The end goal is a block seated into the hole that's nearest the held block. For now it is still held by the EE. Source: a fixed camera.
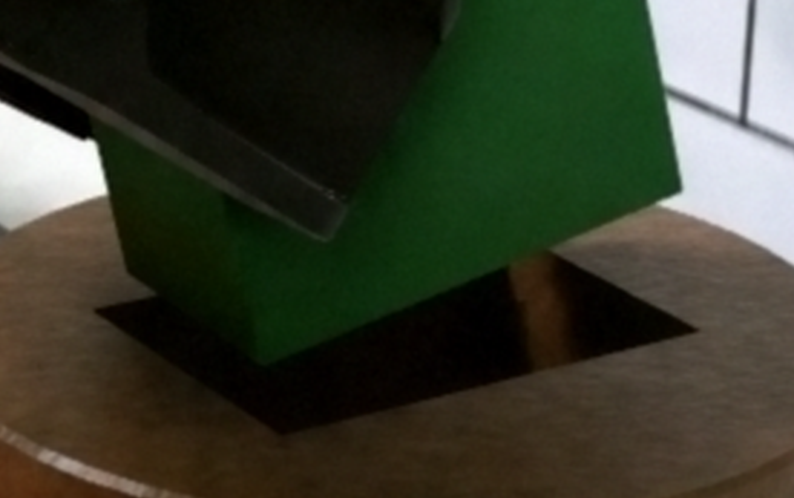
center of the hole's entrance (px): (397, 320)
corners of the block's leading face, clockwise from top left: (125, 273), (524, 116), (686, 192), (263, 368)
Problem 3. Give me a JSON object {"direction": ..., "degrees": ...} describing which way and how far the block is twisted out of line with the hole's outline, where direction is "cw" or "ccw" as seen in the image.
{"direction": "cw", "degrees": 7}
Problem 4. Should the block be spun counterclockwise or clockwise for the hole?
Counterclockwise
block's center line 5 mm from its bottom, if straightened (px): (405, 175)
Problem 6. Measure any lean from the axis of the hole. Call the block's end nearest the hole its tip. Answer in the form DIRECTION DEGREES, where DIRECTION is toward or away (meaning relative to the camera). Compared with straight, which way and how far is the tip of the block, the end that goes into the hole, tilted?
away 3
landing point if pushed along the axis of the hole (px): (399, 319)
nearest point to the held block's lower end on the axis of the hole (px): (400, 235)
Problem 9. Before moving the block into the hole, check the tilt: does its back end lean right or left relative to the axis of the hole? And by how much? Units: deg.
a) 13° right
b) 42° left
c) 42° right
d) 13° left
d
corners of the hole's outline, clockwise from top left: (90, 309), (495, 222), (702, 331), (281, 435)
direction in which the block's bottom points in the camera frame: [0.19, 0.94, 0.29]
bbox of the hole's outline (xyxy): [90, 222, 702, 435]
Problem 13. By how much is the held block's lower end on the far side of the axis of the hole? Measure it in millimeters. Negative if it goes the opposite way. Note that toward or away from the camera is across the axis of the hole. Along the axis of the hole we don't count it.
0.3
